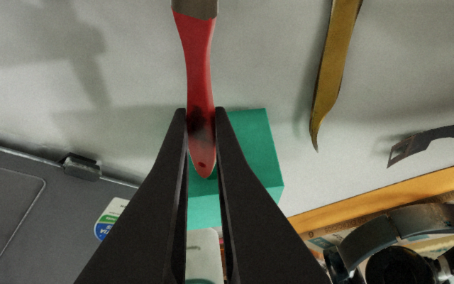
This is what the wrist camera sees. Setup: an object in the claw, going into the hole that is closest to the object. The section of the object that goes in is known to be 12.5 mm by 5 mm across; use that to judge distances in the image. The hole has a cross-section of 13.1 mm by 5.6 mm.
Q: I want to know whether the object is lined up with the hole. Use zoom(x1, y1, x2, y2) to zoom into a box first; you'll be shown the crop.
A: zoom(160, 110, 260, 210)
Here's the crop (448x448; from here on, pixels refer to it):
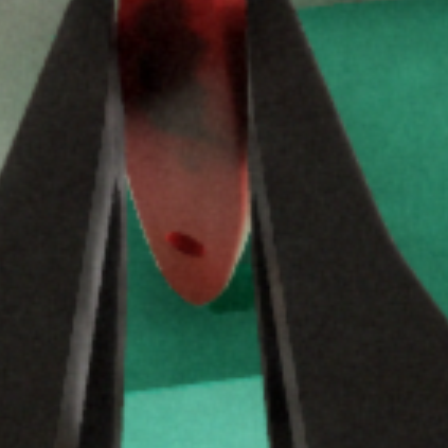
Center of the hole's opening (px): (264, 284)
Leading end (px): (199, 287)
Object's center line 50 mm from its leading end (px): (182, 17)
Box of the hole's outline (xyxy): [202, 254, 327, 315]
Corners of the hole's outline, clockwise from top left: (202, 269), (320, 254), (327, 300), (207, 315)
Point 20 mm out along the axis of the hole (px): (263, 196)
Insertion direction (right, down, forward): [-0.01, 0.51, 0.86]
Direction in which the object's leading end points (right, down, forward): [-0.02, 0.51, 0.86]
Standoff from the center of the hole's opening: 2 mm
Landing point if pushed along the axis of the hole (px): (200, 295)
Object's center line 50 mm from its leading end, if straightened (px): (175, 20)

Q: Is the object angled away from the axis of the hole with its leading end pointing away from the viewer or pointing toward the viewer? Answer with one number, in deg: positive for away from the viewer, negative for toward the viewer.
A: 0

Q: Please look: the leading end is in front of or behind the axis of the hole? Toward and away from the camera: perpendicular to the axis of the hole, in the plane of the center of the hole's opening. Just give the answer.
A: In front

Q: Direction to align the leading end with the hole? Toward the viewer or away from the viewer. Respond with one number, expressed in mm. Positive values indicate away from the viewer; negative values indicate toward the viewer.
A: 1

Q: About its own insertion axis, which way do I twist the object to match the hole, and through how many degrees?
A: Counterclockwise, through 29 degrees.

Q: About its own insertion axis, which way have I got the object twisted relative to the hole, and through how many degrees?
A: Clockwise, through 29 degrees.

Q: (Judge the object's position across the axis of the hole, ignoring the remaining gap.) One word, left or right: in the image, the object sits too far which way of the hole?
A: left

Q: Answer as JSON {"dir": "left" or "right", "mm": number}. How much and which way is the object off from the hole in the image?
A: {"dir": "left", "mm": 7}

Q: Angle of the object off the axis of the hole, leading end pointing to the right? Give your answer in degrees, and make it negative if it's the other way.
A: -1

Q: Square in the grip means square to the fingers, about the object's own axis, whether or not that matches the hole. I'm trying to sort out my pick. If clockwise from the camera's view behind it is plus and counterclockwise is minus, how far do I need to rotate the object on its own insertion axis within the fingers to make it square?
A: -24°
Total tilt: 1 degree
